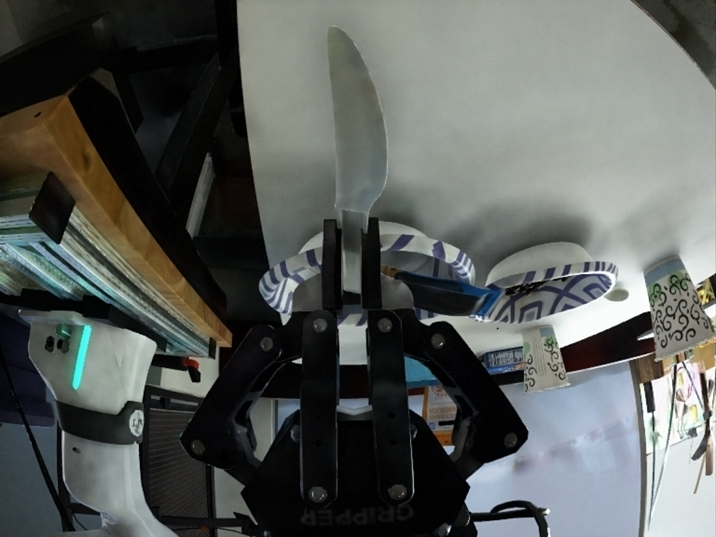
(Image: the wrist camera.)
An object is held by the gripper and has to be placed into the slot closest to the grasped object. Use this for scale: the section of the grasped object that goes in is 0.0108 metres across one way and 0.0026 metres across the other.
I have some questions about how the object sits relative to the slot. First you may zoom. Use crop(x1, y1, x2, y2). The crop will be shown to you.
crop(310, 230, 410, 330)
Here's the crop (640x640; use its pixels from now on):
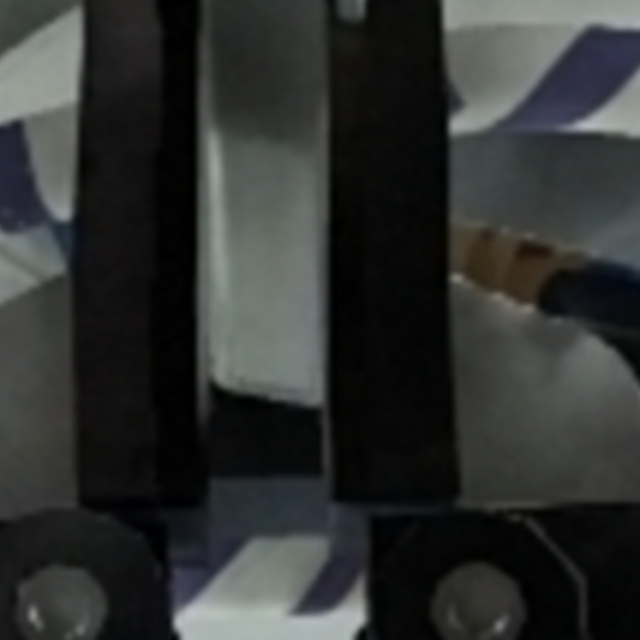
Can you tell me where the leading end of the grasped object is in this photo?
(274, 388)
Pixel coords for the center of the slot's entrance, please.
(272, 395)
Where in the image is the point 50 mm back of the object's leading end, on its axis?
(273, 86)
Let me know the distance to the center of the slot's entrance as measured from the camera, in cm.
18.7 cm
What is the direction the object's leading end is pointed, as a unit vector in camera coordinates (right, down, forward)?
[-0.01, 0.46, 0.89]
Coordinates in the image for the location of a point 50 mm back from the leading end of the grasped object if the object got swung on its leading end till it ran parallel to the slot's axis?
(267, 108)
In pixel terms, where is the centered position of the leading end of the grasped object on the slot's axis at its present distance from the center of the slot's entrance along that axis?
(271, 371)
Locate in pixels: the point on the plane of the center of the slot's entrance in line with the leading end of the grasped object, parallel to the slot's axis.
(274, 411)
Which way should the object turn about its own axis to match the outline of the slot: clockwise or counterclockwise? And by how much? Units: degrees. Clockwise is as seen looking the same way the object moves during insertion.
Counterclockwise, 12°
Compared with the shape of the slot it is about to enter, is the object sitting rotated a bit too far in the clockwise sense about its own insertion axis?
Yes
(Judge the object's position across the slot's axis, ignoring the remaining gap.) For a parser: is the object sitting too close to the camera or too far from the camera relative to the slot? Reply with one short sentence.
It is too close to the camera.
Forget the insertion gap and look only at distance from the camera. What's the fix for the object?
Move it away from the camera.
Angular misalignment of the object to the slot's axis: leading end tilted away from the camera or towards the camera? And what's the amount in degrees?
Towards, 2°
